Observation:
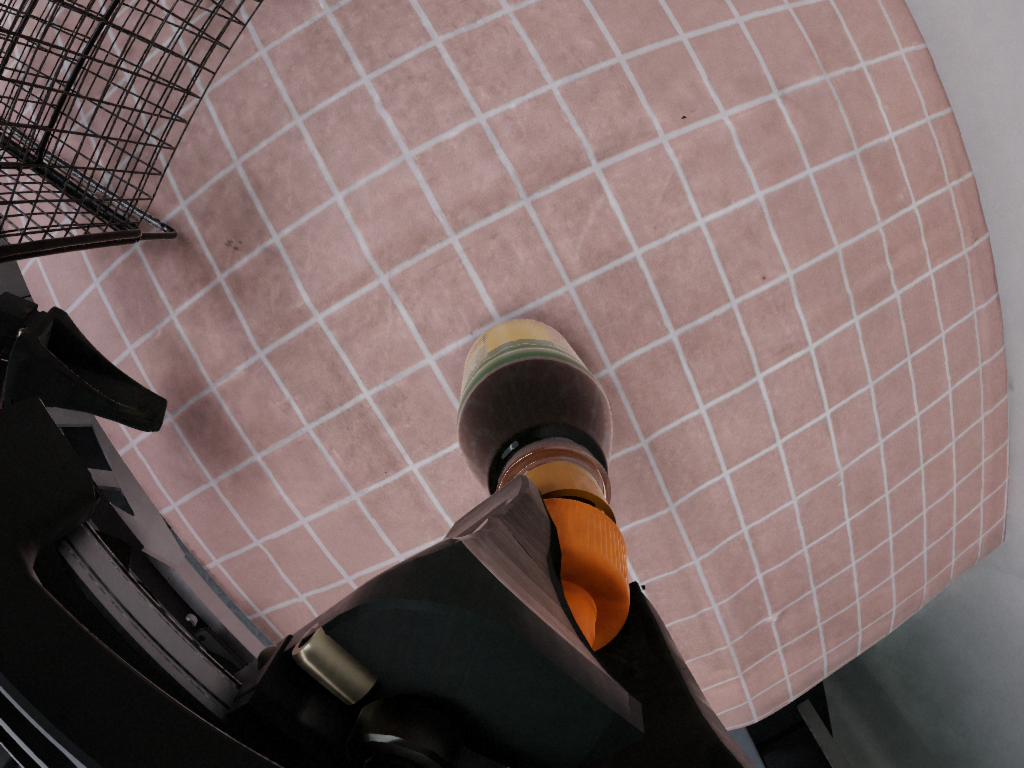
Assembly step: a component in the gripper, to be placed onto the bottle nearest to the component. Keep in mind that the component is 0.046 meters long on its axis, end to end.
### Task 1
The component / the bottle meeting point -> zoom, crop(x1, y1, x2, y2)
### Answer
crop(440, 450, 640, 650)
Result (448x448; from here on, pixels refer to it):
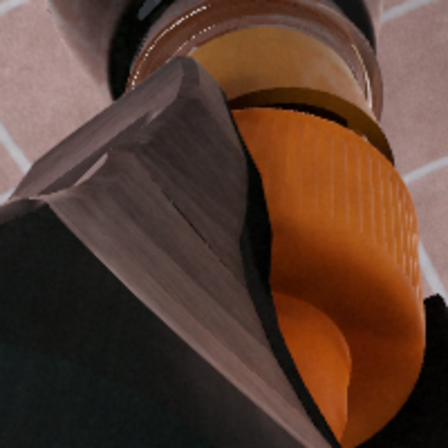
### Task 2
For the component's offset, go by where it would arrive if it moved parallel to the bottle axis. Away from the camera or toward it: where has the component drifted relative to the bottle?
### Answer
Away from it
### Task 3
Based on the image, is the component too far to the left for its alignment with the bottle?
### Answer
Yes
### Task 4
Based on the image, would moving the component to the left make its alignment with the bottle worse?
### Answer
Yes
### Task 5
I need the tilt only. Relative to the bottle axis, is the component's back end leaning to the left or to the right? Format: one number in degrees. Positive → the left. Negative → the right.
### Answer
10
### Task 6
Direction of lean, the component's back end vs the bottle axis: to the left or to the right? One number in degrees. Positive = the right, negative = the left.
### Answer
-10
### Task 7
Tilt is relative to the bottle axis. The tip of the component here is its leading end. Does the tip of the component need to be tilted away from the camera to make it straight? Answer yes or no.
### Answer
no
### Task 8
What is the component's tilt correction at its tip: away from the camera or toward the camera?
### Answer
The tip needs 3° toward the camera.
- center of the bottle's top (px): [278, 192]
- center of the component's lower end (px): [264, 239]
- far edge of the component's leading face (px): [292, 353]
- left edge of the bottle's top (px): [160, 220]
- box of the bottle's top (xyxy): [157, 87, 395, 285]
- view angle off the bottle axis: 34°
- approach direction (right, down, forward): [-0.06, -0.28, 0.96]
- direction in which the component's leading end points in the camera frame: [0.12, -0.26, 0.96]
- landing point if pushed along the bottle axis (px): [258, 211]
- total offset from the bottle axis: 3.1 mm
